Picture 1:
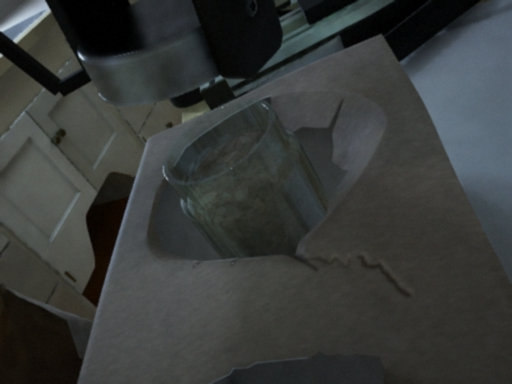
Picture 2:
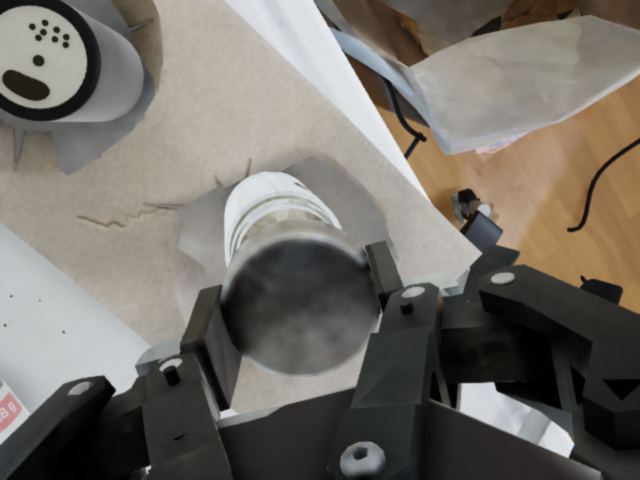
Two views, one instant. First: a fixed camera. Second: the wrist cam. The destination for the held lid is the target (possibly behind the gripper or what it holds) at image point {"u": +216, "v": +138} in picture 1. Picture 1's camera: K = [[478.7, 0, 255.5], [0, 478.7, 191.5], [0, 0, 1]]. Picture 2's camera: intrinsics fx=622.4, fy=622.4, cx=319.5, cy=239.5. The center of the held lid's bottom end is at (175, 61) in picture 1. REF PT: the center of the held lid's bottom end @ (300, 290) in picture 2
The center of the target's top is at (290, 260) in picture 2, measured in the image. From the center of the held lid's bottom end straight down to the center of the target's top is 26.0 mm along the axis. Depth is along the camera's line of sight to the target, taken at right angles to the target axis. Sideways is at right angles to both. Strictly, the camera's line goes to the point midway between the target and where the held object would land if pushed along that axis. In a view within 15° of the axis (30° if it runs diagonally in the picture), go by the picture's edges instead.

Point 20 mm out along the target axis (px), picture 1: (181, 85)
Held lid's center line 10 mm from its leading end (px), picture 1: (160, 26)
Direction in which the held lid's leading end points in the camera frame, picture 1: [0.29, 0.73, 0.62]
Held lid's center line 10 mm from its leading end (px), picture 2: (300, 304)
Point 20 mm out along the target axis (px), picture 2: (296, 275)
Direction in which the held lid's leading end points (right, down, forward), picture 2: [-0.04, -0.33, 0.94]
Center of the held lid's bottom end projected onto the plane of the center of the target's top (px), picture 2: (291, 268)
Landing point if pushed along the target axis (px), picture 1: (222, 132)
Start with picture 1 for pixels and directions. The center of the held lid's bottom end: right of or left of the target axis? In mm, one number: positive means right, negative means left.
2
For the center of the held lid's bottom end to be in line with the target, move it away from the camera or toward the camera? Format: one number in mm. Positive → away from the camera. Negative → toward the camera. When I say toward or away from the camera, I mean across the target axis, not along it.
-1
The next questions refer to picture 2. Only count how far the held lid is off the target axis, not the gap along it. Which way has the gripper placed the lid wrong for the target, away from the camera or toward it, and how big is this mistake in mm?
Away from the camera, 3 mm.
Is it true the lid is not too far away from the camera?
No
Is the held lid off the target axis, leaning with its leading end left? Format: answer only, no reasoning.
No
